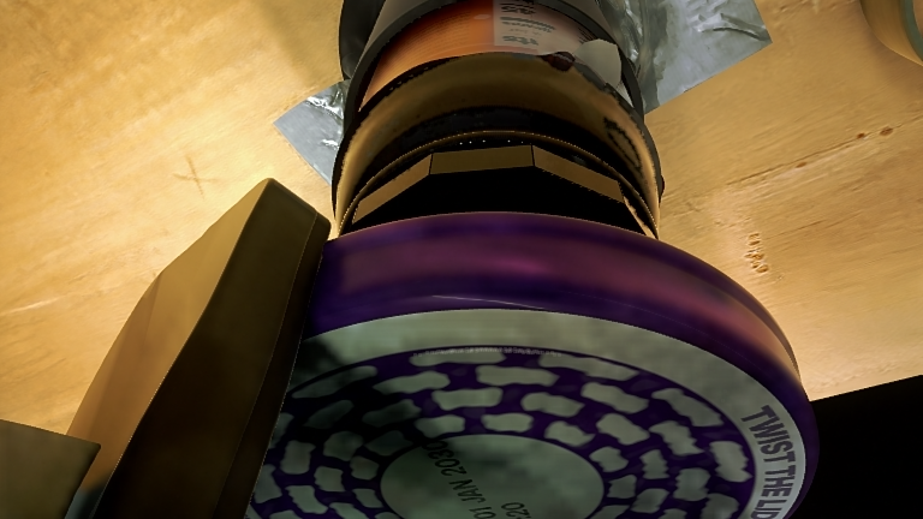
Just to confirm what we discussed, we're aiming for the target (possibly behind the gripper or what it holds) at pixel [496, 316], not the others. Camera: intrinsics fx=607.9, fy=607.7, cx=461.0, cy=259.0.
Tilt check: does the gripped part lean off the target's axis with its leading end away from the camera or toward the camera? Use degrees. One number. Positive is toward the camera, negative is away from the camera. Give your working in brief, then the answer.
If it were straight, the gripped part would be seen about 53° from end-on
It's seen about 59° from end-on
Its rear end leans 59 - 53 = 6° away from the camera, so its leading end points toward the camera
So: +6
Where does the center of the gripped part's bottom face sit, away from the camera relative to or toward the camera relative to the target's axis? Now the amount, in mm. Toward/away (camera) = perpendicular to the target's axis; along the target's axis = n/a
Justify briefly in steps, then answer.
Leading end at (490, 432), target at (496, 316)
Gap along the axis ≈ 35.7 mm
Pushed straight on, it lands at (490, 251)
Its miss has a component of 64.5 px toward the camera
Scale that way ≈ 4.51 px/mm
Offset = 64.5 / 4.51 = 14.3 mm
So: toward, 14.3 mm
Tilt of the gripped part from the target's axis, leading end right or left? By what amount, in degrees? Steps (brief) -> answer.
Leading end at (490, 432)
10 mm back along its center line: (491, 517)
If it were straight, that would be at (491, 512)
The difference has a component of 0.0 px right
At about 9.59 px/mm, that's 0.0 / 9.59 = 0.0 mm
Its rear end leans asin(0.0 / 10) = 0° that way
So: 0°
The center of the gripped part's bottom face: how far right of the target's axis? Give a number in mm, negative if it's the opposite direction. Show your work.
Leading end at (490, 432), target at (496, 316)
Gap along the axis ≈ 35.7 mm
Pushed straight on, it lands at (490, 251)
Its miss has a component of 4.8 px left
Scale that way ≈ 5.86 px/mm
Offset = 4.8 / 5.86 = 0.8 mm
So: -0.8
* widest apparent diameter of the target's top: 341 px
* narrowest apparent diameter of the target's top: 254 px
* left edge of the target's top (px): (328, 316)
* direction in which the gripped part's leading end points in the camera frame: [0.03, -0.68, 0.73]
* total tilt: 6°
